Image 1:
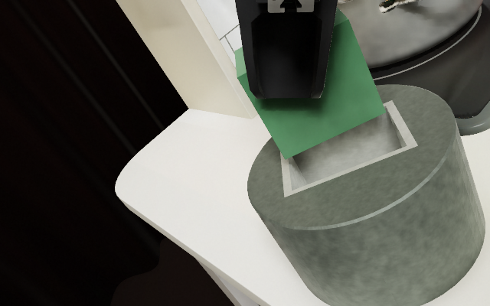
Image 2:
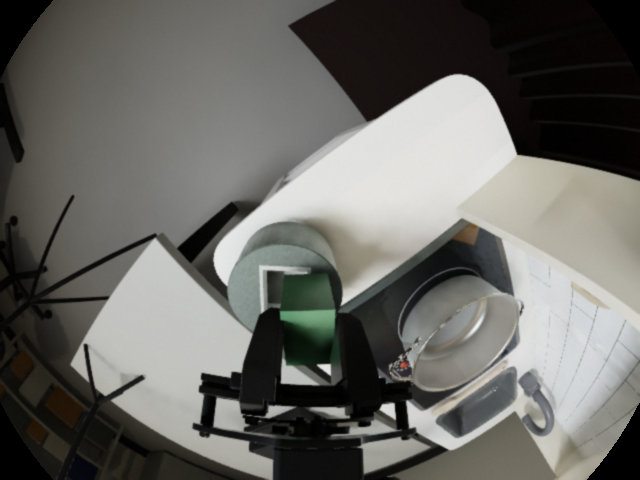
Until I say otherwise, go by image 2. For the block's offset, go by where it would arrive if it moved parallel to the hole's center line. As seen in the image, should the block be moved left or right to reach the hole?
Left
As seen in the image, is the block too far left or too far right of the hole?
Too far right
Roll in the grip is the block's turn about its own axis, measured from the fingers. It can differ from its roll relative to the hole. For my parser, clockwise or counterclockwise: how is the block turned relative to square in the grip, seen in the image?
counterclockwise
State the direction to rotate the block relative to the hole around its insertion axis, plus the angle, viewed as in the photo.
clockwise, 4°
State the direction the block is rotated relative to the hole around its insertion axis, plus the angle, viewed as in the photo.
counterclockwise, 4°
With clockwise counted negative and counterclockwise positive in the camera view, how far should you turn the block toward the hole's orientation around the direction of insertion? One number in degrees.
-4°
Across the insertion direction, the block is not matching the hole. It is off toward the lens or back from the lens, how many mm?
Toward the lens, 1 mm.
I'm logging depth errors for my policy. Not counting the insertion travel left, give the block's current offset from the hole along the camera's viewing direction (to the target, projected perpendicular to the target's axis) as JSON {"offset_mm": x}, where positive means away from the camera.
{"offset_mm": -1}
